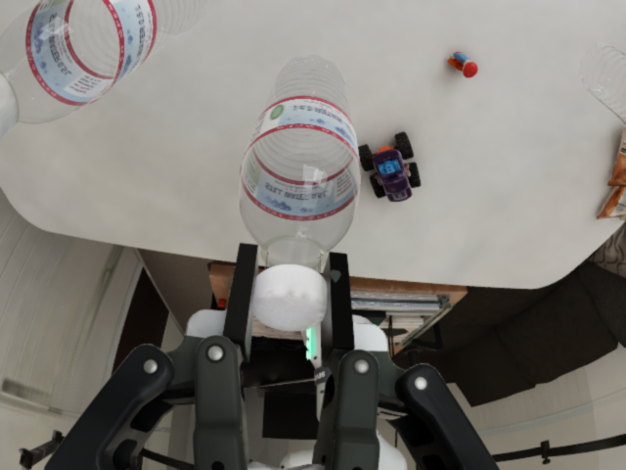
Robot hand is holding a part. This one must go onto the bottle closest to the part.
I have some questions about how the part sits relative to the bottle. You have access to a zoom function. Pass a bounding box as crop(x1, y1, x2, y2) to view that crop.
crop(220, 230, 340, 350)
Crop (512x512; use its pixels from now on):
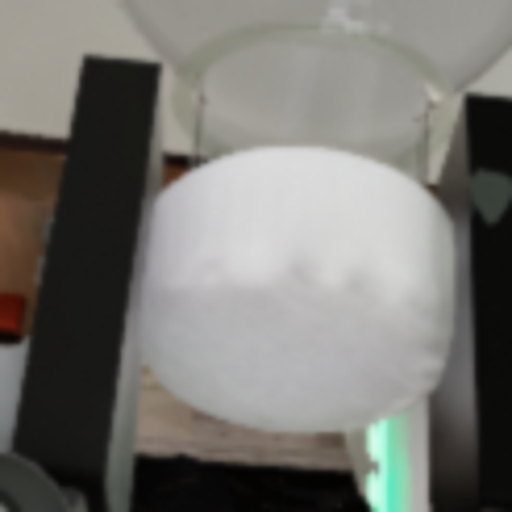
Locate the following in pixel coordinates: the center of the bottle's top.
(306, 203)
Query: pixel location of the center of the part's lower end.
(300, 250)
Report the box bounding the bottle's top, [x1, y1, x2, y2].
[186, 137, 426, 259]
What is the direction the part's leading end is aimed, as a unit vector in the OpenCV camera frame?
[-0.01, -0.67, 0.75]
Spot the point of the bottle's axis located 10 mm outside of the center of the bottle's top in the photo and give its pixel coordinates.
(300, 300)
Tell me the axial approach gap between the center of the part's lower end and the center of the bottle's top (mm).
5.8
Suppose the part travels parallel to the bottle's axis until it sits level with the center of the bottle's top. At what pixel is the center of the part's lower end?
(304, 194)
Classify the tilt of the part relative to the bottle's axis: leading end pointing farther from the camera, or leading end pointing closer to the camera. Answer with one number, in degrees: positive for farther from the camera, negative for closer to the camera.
10
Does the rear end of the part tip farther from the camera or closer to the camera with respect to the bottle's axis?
Closer
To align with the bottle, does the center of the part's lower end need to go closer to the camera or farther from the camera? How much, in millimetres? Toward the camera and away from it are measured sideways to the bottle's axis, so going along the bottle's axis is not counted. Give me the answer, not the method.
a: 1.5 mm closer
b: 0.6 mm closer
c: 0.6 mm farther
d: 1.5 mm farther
d
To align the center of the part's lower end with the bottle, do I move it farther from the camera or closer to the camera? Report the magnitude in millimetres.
1.5 mm farther
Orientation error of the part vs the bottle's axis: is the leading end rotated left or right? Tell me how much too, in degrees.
1° left
